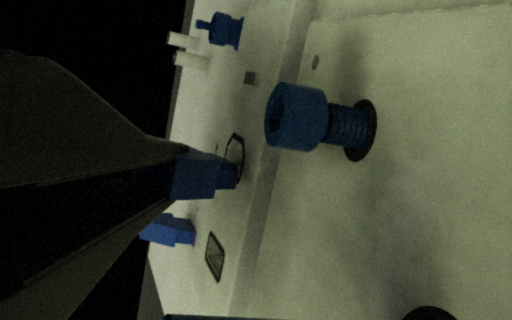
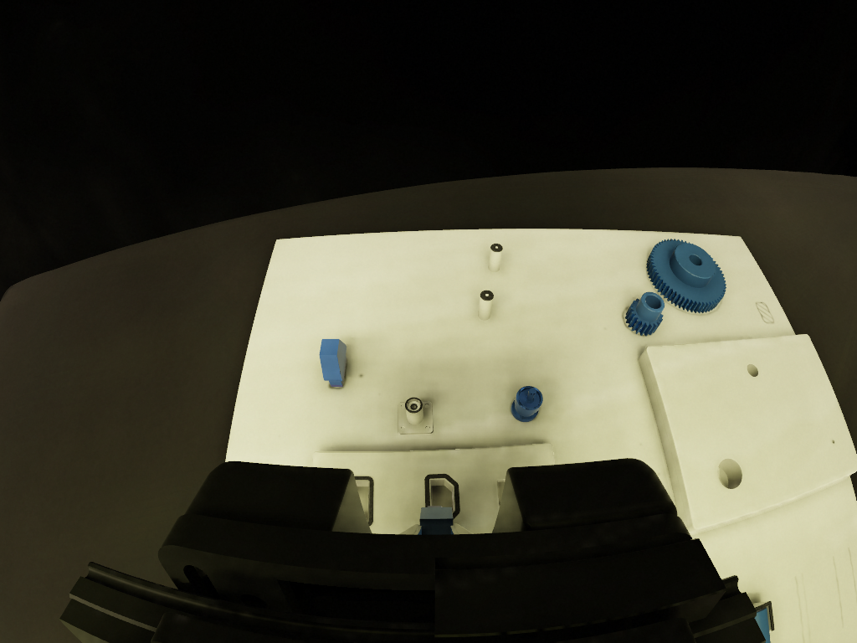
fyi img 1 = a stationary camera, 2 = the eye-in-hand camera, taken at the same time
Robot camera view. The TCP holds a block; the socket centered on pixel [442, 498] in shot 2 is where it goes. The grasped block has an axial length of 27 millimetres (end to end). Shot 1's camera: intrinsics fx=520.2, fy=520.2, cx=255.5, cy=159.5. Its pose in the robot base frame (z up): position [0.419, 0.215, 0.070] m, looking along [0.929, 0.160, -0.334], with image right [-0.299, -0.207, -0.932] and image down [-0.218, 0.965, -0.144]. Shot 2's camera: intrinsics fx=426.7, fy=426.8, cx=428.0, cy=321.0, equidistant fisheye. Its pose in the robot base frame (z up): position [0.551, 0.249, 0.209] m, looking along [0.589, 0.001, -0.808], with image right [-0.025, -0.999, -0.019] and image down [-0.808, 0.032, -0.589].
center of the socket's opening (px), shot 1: (234,156)
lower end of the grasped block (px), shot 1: (221,169)
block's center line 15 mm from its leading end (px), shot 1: (184,169)
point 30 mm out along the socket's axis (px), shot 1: (149,143)
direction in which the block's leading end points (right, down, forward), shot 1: [0.71, 0.02, 0.71]
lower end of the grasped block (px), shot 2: (436,523)
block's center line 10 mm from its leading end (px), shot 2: (436,531)
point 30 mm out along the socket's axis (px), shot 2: (443,482)
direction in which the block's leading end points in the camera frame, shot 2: [0.02, 0.17, 0.99]
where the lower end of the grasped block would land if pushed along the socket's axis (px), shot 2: (436,526)
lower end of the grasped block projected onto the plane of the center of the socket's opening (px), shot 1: (242,172)
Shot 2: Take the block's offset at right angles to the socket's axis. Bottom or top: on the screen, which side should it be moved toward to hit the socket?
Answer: top
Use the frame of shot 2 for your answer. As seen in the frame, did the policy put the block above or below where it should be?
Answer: Below
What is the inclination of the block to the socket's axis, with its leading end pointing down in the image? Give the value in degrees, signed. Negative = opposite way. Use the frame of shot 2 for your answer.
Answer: -26
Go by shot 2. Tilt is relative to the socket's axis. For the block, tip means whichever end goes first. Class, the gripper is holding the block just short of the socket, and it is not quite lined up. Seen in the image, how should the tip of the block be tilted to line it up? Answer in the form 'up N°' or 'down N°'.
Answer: down 26°
